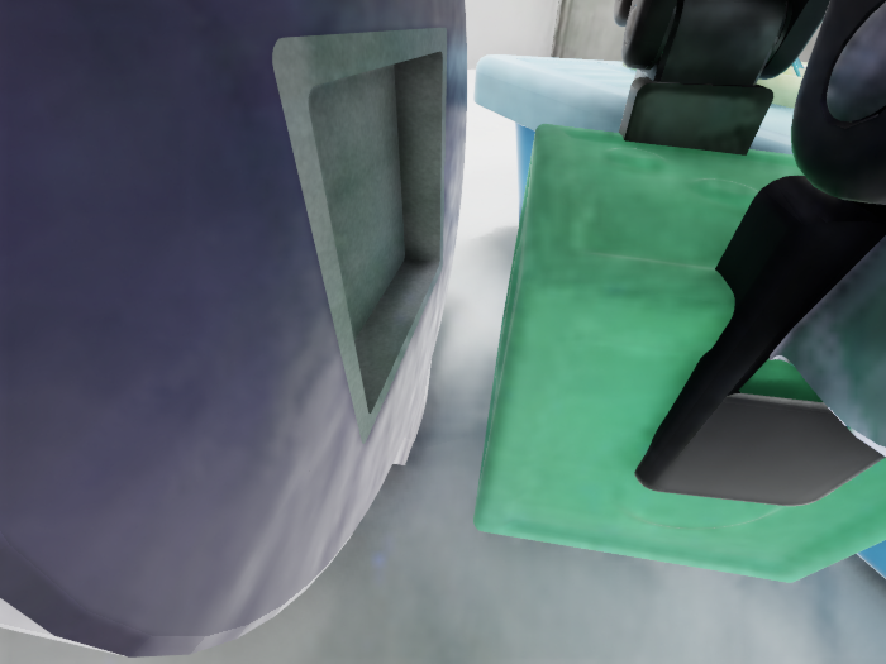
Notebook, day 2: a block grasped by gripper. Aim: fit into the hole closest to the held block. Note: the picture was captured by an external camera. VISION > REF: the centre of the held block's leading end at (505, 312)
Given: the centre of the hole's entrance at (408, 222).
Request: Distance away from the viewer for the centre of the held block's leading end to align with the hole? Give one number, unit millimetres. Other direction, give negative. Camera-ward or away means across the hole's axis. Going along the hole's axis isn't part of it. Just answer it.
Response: 8.6

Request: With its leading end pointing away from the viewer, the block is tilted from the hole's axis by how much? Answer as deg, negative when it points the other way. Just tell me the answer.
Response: -1
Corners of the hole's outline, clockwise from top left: (304, 87), (442, 50), (440, 264), (369, 417)
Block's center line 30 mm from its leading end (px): (669, 339)
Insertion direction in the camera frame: [-0.99, -0.16, 0.06]
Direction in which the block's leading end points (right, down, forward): [-0.99, -0.16, 0.04]
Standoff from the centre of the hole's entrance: 22.9 mm
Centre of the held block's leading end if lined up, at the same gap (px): (517, 239)
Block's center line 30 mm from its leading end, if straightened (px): (670, 339)
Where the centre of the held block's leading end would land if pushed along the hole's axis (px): (384, 292)
